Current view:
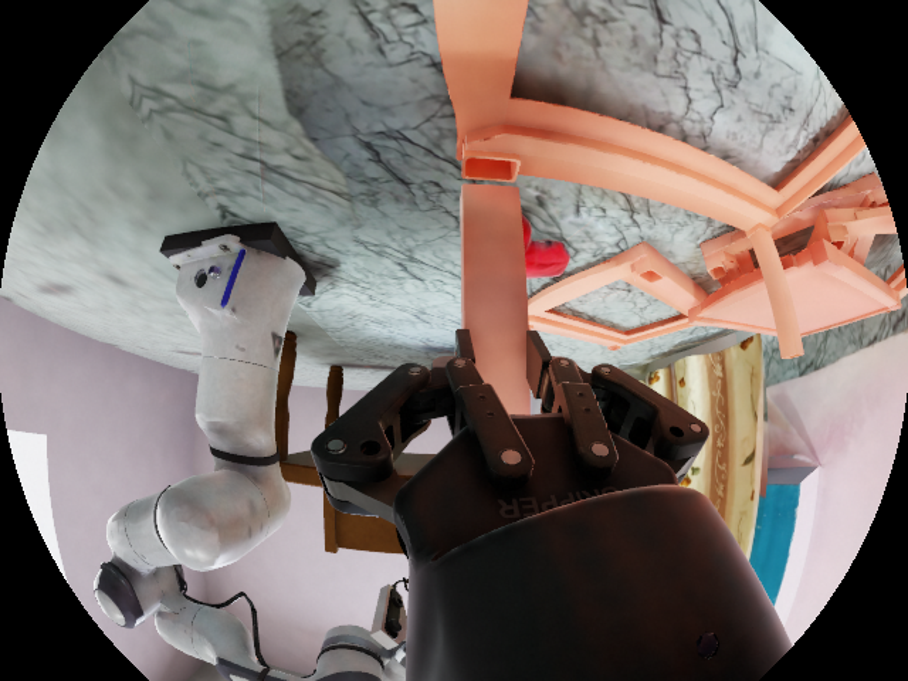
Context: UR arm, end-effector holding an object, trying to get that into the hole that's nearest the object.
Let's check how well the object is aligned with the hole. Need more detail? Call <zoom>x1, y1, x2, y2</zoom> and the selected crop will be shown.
<zoom>320, 100, 610, 390</zoom>
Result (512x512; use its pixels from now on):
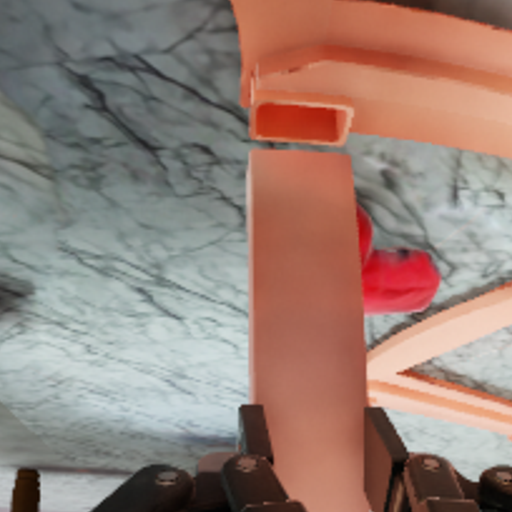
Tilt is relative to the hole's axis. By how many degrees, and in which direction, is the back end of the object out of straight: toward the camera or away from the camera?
9°, away from the camera
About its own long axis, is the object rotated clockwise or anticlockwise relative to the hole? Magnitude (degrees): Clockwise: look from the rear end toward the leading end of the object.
1 degree clockwise
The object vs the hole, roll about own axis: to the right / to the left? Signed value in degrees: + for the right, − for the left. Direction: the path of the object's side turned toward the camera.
+1
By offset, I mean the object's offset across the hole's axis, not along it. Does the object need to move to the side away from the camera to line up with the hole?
Yes
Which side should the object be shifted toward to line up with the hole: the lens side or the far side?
the far side
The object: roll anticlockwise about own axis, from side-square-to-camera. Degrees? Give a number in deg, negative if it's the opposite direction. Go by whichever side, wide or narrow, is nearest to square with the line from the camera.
-10
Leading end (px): [297, 165]
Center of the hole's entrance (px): [300, 122]
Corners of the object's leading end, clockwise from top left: [250, 148], [352, 154], [340, 182], [246, 177]
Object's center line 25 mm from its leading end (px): [300, 224]
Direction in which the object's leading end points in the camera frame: [0.00, -0.99, 0.12]
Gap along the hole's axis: 31.0 mm
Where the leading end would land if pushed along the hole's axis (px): [294, 110]
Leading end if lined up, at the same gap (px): [304, 178]
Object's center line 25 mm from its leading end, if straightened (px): [300, 219]
